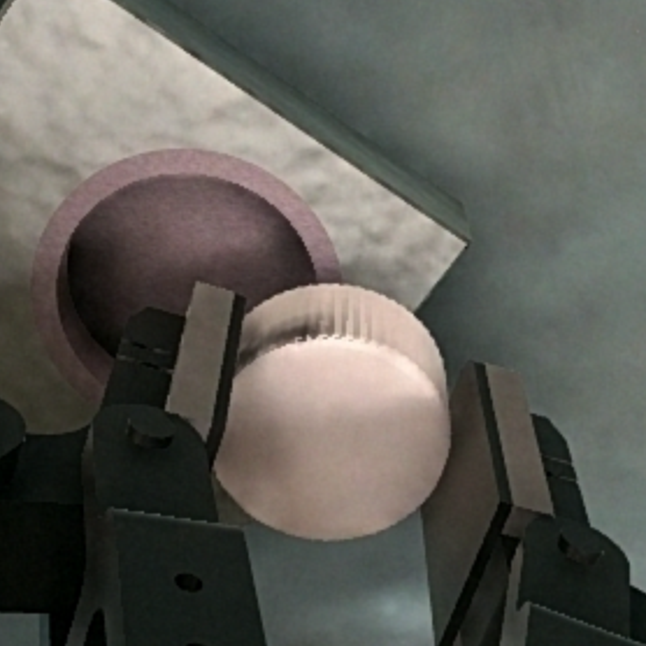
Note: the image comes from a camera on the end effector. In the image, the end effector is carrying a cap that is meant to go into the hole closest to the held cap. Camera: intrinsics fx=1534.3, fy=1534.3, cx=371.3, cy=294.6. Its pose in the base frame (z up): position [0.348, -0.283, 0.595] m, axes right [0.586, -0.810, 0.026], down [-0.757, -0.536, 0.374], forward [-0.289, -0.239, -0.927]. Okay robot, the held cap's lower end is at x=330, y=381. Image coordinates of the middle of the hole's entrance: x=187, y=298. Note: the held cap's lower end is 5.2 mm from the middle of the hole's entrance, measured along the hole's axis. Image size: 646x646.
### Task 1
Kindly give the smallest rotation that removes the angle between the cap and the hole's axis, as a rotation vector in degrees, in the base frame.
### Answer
[-2, 5, 0]
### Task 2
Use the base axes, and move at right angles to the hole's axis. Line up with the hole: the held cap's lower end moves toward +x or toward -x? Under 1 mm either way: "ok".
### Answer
-x
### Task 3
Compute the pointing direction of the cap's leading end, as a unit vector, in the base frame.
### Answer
[0.08, 0.04, -1.00]
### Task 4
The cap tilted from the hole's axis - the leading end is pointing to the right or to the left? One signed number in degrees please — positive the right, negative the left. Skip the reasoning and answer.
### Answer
0.3
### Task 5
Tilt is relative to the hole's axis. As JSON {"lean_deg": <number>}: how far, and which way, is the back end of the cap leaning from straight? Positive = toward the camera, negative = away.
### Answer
{"lean_deg": -5.3}
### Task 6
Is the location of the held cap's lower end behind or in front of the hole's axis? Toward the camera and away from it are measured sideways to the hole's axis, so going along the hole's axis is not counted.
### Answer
Behind
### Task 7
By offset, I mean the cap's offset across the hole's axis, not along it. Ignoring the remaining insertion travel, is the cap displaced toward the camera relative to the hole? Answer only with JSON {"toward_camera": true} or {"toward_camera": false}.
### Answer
{"toward_camera": false}
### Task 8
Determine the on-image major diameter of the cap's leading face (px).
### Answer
229 px
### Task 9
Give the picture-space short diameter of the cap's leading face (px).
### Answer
197 px
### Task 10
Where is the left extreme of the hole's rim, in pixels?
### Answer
x=56, y=284
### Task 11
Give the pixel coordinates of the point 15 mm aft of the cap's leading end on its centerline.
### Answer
x=329, y=440
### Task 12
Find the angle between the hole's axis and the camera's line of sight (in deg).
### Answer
22.7°
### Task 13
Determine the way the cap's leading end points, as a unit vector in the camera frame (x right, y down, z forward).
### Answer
[-0.01, -0.46, 0.89]
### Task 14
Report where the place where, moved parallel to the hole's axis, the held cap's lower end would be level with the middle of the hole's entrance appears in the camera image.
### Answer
x=330, y=366
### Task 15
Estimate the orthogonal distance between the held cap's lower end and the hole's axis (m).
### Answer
0.0224 m
